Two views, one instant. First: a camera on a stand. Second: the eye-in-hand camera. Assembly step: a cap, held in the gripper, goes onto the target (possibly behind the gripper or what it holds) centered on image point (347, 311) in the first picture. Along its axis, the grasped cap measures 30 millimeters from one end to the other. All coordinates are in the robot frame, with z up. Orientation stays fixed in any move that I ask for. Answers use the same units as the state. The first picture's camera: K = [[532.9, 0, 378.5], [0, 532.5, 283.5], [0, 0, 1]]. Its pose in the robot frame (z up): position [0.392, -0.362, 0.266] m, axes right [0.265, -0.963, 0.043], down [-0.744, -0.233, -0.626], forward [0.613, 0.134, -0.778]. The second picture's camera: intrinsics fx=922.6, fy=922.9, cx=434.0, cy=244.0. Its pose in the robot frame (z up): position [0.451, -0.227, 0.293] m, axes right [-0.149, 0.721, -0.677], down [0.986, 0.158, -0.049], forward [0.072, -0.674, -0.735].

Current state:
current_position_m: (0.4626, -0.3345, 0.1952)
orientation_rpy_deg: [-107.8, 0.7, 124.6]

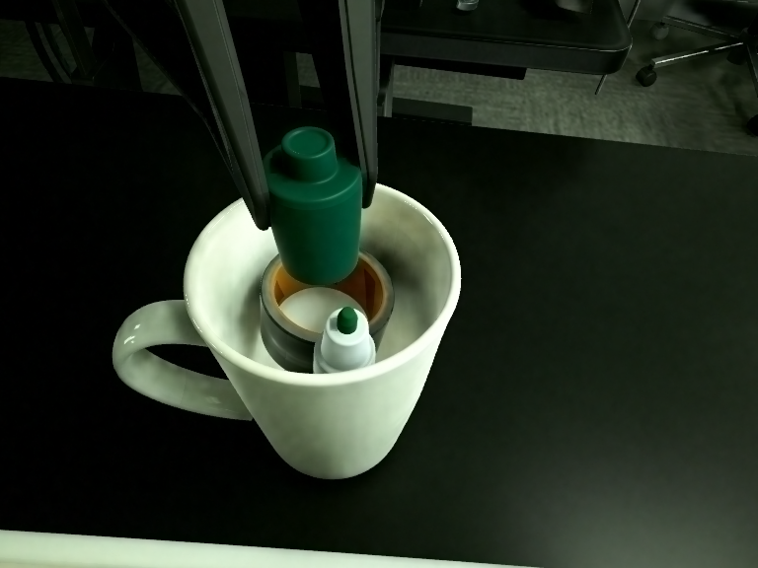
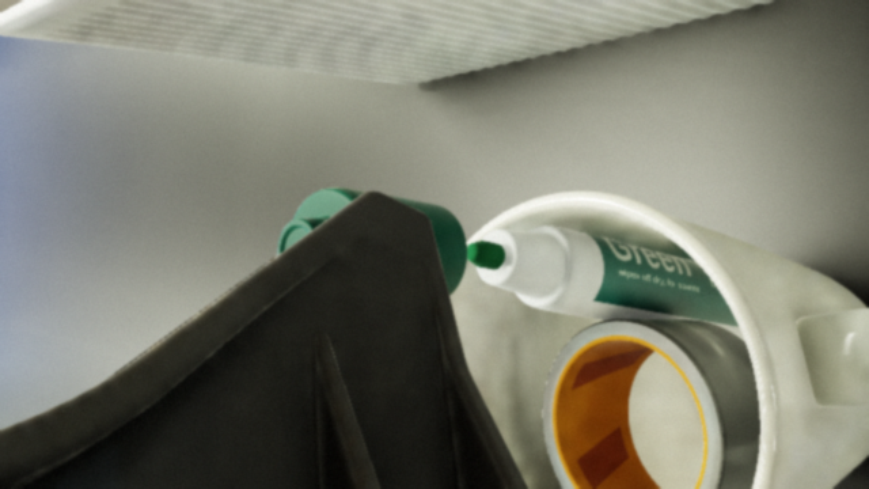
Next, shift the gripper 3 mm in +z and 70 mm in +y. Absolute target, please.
(0.4626, -0.2645, 0.1982)
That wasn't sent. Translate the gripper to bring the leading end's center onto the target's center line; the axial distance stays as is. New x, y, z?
(0.4626, -0.3408, 0.1952)
